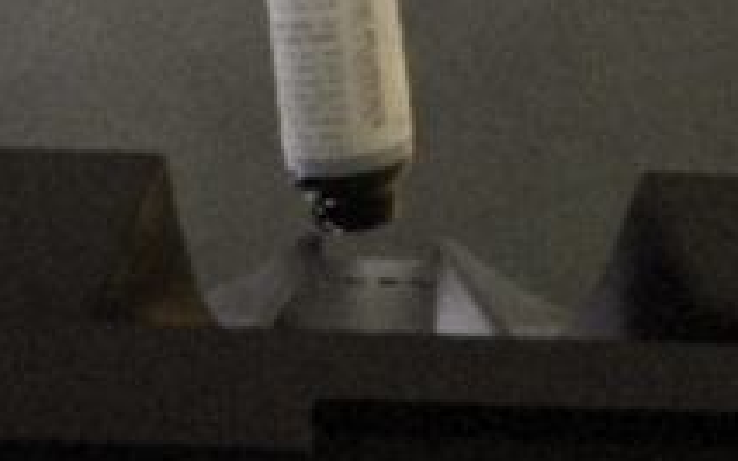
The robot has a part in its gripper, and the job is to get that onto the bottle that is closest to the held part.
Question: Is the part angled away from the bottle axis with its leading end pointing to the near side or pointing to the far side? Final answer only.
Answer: Far side

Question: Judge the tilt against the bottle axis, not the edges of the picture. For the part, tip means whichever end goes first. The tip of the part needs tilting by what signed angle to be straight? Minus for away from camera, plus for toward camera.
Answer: +23°

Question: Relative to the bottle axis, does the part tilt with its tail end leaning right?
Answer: No

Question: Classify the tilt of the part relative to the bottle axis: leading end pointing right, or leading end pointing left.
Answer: Right

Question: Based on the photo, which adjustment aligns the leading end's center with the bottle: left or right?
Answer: Left

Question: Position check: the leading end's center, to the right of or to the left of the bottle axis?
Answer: Right
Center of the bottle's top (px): (356, 215)
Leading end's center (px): (378, 260)
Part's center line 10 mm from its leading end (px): (376, 326)
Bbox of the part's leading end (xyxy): [320, 258, 437, 263]
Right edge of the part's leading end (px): (437, 263)
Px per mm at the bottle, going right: 5.4
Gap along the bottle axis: 8 mm
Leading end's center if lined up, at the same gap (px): (361, 258)
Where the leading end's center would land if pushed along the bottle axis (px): (373, 216)
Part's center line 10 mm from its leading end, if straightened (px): (385, 319)
